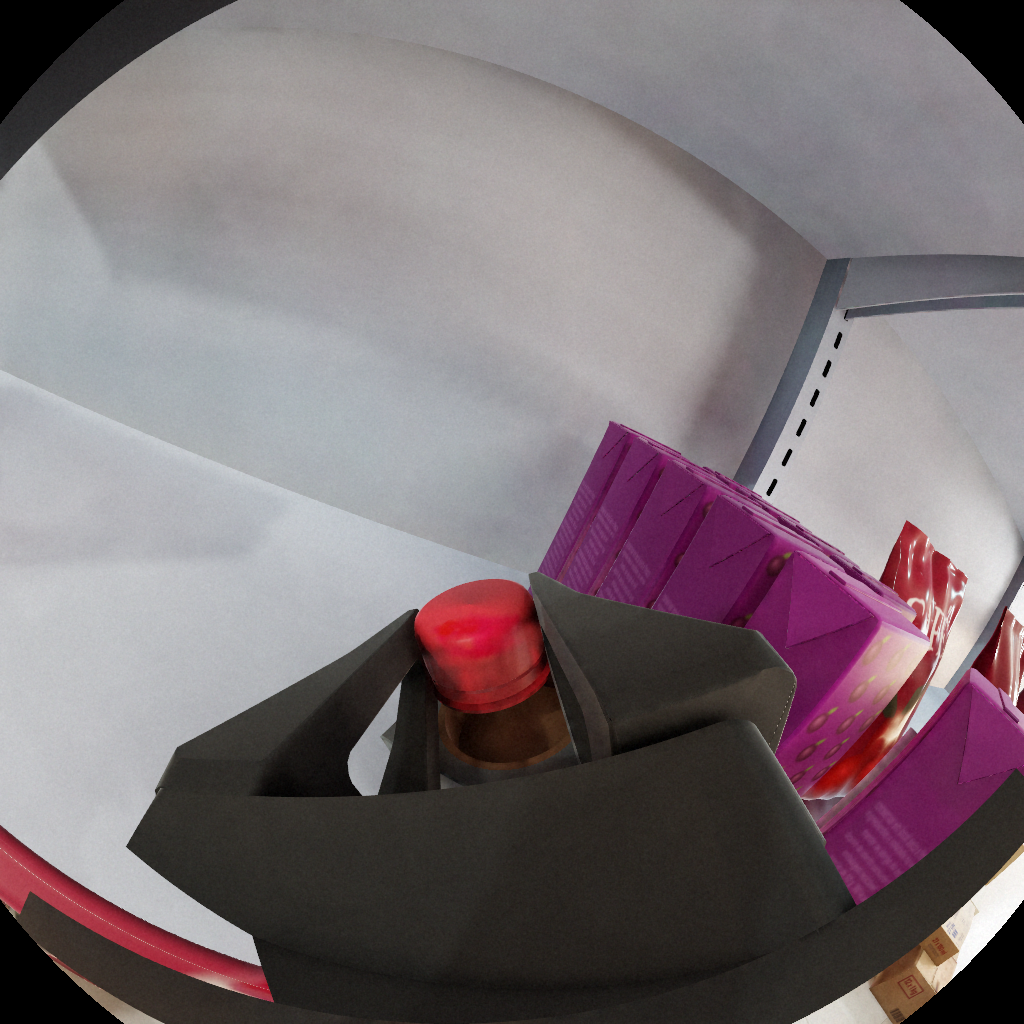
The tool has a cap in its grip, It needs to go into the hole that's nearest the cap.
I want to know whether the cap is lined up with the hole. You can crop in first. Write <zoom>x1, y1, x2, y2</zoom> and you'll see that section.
<zoom>320, 480, 640, 800</zoom>
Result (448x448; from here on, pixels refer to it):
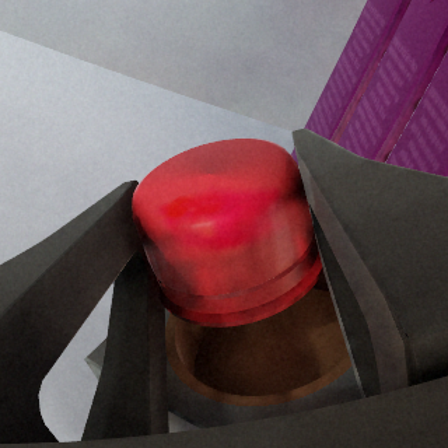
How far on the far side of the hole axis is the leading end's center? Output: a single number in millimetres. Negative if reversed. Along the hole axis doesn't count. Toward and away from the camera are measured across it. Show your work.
Leading end at (241, 268), hole at (269, 316)
Gap along the axis ≈ 12.6 mm
Pushed straight in, it lands at (257, 311)
Its miss has a component of 7.8 px farther from the camera
Scale that way ≈ 3.56 px/mm
Offset = 7.8 / 3.56 = 2.2 mm
So: 2.2
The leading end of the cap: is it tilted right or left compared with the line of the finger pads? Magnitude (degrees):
right, 1 degree
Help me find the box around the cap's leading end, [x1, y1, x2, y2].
[158, 217, 328, 328]
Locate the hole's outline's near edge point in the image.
(297, 388)
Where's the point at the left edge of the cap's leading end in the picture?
(158, 293)
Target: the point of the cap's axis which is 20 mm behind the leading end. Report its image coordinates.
(211, 178)
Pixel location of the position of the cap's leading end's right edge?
(324, 240)
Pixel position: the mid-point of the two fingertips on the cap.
(221, 184)
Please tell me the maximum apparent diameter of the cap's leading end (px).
175 px
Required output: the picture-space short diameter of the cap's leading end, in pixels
103 px
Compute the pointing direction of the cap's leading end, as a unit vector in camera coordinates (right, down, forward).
[0.23, 0.93, 0.29]
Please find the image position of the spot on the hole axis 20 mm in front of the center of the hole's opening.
(243, 243)
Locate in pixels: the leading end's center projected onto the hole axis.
(253, 272)
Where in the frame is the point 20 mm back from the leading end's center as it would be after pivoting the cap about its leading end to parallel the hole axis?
(211, 184)
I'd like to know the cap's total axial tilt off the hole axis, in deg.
5 degrees
